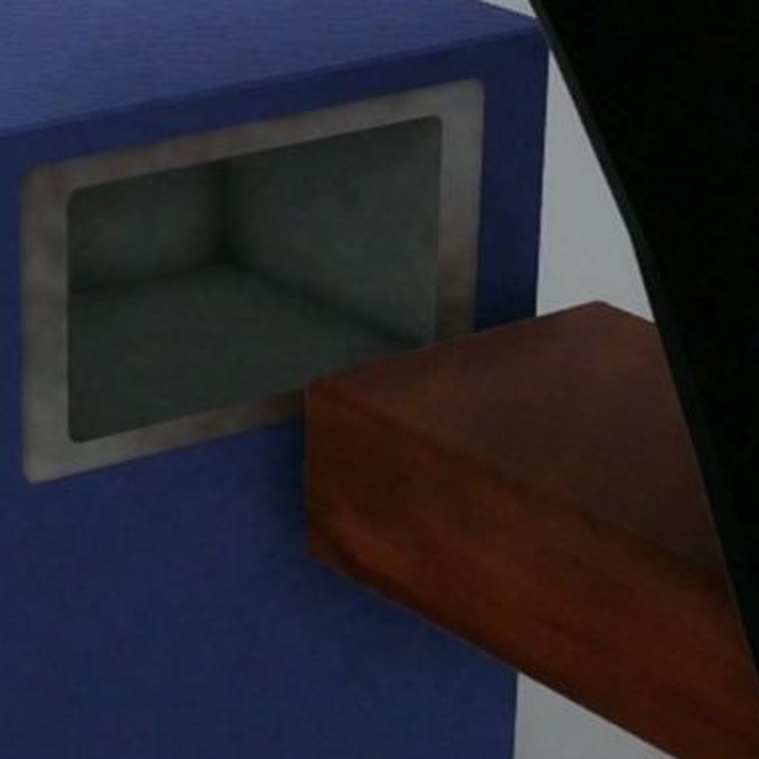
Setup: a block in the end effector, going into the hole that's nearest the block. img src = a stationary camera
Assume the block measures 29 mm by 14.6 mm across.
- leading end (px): (451, 423)
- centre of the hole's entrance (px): (258, 276)
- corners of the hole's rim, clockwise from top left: (66, 190), (443, 112), (433, 355), (68, 446)
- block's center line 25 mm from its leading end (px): (675, 530)
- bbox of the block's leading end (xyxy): [299, 295, 599, 556]
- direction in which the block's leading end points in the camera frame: [-0.53, -0.33, 0.78]
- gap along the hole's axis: 5.7 mm
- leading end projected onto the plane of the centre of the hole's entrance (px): (405, 401)
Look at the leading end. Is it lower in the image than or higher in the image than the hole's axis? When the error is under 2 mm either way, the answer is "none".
lower
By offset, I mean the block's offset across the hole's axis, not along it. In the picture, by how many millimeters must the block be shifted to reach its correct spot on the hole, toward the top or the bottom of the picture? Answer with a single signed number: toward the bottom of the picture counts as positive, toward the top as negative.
-3.8 mm
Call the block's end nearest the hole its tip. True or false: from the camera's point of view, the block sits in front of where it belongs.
False
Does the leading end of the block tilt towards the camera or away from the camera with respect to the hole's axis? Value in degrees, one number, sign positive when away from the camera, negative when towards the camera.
-0.3
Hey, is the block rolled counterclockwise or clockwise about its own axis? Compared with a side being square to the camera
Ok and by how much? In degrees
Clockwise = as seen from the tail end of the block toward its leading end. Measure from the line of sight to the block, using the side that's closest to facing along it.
counterclockwise, 32.7 degrees
